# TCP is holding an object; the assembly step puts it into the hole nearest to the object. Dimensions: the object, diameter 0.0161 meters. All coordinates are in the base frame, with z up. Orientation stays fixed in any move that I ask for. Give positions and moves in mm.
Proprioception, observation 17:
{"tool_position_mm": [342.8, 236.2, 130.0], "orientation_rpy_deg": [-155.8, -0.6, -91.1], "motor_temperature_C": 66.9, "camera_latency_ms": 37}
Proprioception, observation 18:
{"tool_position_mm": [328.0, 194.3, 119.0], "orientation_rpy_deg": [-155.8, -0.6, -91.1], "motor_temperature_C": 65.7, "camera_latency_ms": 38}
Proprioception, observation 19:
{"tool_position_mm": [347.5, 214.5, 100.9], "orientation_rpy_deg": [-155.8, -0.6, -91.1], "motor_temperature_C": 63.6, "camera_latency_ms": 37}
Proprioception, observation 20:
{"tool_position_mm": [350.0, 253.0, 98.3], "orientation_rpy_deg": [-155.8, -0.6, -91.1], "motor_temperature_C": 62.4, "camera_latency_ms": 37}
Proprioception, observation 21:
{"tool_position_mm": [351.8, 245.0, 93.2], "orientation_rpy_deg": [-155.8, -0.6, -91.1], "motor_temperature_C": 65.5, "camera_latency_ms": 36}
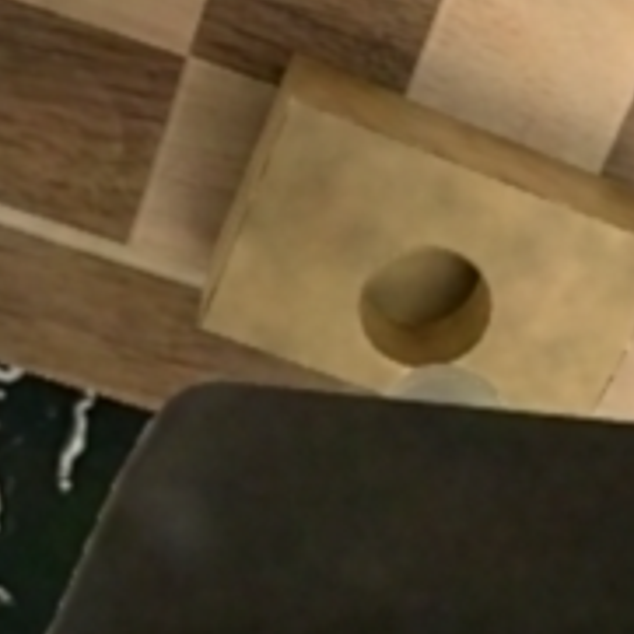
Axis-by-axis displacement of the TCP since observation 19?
[4.3, 30.5, -7.7]
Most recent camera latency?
36 ms
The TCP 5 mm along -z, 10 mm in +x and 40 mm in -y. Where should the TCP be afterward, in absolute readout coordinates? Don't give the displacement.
[361.8, 205.0, 88.2]
